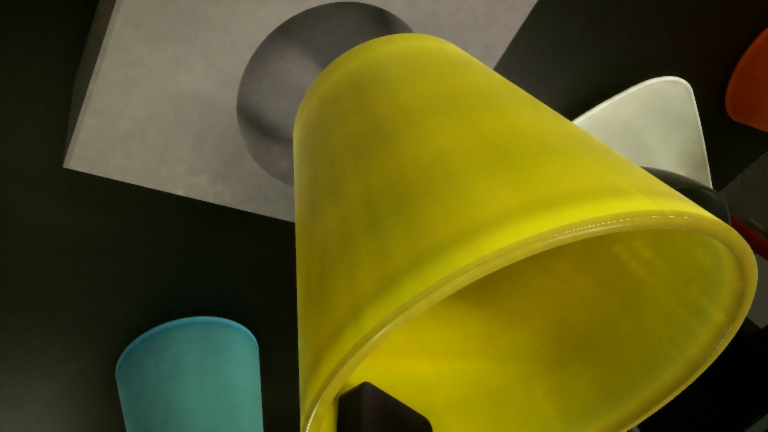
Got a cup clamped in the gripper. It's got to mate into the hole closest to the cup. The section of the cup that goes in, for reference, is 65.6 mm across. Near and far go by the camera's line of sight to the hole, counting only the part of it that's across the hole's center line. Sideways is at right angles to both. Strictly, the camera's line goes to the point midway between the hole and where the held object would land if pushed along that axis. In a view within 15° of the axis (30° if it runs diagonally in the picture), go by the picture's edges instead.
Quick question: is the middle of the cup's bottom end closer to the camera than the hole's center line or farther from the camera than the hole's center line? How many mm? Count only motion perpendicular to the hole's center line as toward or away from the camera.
Closer, 5.0 mm
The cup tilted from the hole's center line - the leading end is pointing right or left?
Right
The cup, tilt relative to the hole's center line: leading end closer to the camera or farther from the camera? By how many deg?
0°
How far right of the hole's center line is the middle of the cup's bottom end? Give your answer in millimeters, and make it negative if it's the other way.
8.7
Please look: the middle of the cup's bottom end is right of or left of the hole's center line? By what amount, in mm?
Right, 8.7 mm
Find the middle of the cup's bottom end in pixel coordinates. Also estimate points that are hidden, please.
(392, 128)
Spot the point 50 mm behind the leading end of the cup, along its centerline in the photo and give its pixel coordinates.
(461, 256)
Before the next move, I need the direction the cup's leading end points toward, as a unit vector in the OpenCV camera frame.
[-0.28, -0.65, 0.71]
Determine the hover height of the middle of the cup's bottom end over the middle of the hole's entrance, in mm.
33.4 mm
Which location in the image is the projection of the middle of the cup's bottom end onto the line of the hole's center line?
(375, 158)
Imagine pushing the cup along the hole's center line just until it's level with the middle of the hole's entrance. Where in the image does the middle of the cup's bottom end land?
(353, 79)
